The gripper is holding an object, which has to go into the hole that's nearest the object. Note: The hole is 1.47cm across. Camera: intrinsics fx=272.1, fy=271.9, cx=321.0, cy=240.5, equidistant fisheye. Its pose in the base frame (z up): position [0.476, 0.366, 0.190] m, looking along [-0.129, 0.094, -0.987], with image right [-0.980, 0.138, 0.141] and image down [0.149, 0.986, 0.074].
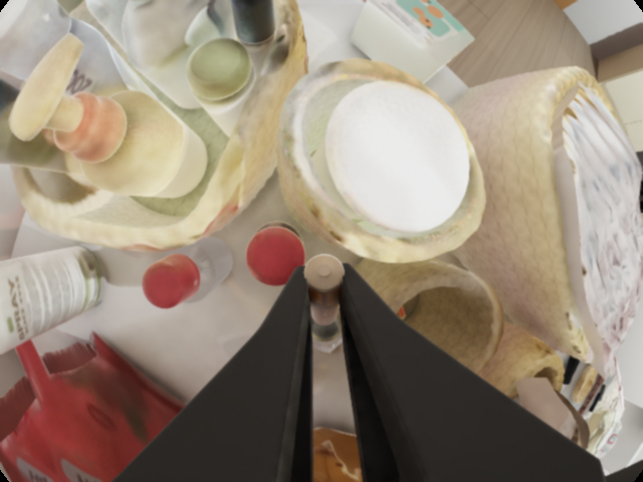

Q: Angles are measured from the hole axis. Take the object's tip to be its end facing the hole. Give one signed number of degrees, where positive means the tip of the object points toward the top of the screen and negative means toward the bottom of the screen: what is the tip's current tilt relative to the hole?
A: 2
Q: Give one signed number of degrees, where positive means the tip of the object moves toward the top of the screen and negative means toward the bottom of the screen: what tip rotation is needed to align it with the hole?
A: -2
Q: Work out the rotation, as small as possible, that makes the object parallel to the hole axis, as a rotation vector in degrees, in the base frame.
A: [2, 0, 0]
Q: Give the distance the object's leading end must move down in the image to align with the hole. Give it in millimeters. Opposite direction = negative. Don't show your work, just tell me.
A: -3.2
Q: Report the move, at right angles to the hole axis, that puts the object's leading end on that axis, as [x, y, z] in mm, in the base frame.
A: [-0.8, -2.5, -1.9]
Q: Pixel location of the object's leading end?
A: x=324, y=313
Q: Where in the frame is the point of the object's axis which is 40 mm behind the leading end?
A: x=324, y=276
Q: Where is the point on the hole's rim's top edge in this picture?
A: x=324, y=310
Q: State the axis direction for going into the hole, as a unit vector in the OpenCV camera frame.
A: [0.01, 0.53, 0.85]
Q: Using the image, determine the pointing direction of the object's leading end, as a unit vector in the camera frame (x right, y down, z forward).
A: [0.01, 0.49, 0.87]
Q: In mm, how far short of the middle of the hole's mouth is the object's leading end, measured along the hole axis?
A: Unclear when looking along the axis: probably 20 to 35 mm. A look from the side would help.
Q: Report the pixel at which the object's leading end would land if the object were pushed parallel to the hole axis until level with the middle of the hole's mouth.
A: x=324, y=330
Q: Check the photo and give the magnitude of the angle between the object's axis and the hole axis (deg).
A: 2 degrees
